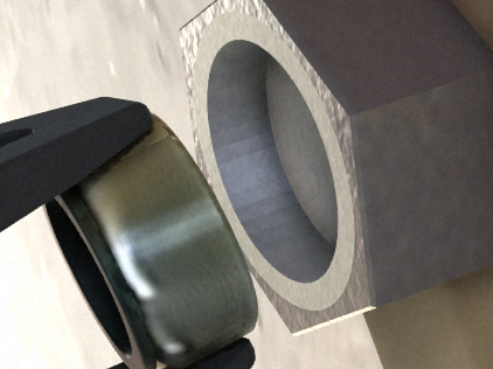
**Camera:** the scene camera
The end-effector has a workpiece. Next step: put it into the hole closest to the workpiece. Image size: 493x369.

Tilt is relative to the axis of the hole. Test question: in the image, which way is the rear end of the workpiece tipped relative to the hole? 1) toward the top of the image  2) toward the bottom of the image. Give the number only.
2
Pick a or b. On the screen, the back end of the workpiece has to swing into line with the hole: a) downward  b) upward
b
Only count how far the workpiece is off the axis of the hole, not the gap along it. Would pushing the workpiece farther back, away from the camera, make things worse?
No
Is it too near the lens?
Yes
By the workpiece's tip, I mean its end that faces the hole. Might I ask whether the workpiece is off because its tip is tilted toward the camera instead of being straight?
Yes
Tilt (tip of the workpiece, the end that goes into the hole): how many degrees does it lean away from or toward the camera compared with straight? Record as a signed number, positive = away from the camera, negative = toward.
-11°
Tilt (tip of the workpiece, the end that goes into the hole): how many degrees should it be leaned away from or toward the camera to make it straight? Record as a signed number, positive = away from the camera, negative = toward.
11°
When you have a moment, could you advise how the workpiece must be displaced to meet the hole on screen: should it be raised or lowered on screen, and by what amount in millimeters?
Raised, 4 mm
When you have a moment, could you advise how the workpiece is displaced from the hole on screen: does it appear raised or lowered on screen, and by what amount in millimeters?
Lowered, 4 mm
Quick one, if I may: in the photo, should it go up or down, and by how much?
Up, 4 mm
